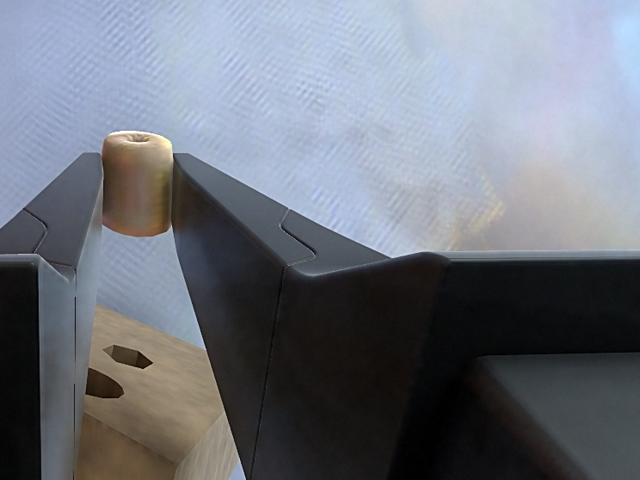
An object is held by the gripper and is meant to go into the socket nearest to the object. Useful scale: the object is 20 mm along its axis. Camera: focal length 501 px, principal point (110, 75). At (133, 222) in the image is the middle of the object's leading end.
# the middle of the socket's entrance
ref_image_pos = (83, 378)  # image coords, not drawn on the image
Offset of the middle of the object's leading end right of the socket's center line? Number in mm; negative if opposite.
+2.5
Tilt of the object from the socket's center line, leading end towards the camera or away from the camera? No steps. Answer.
Away
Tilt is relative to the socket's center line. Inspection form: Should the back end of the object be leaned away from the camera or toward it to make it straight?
The back end should be leaned 25.9° away from the camera.
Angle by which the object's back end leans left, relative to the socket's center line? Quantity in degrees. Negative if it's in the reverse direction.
+10.0
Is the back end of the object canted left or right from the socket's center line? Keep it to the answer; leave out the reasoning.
Left
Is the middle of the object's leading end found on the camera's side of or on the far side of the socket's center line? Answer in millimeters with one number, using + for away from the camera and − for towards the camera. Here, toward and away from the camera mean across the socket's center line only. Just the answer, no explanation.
+0.6
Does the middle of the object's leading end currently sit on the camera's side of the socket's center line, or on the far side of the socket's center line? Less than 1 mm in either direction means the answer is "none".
none
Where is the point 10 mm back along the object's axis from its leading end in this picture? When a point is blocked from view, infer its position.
(135, 180)
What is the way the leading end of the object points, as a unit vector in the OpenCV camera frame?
[-0.03, 0.97, 0.26]
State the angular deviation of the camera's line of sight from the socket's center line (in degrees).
68.9
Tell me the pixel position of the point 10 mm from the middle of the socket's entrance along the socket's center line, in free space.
(96, 328)
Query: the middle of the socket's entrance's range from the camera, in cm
12.2 cm
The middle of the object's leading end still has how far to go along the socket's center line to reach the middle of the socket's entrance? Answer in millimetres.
33.1 mm
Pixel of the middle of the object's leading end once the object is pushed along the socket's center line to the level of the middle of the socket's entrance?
(95, 381)
